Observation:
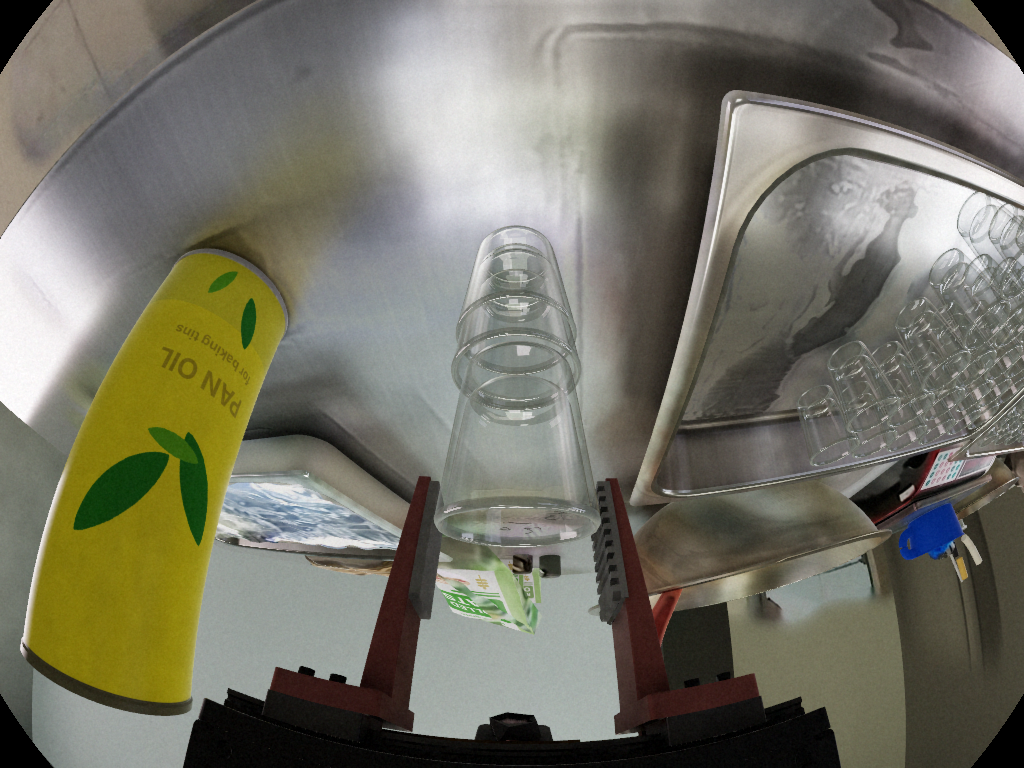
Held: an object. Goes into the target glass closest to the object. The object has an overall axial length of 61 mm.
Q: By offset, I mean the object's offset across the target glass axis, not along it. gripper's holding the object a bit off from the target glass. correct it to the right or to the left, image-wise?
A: to the left
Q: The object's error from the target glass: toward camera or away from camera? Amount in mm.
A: Toward camera, 7 mm.
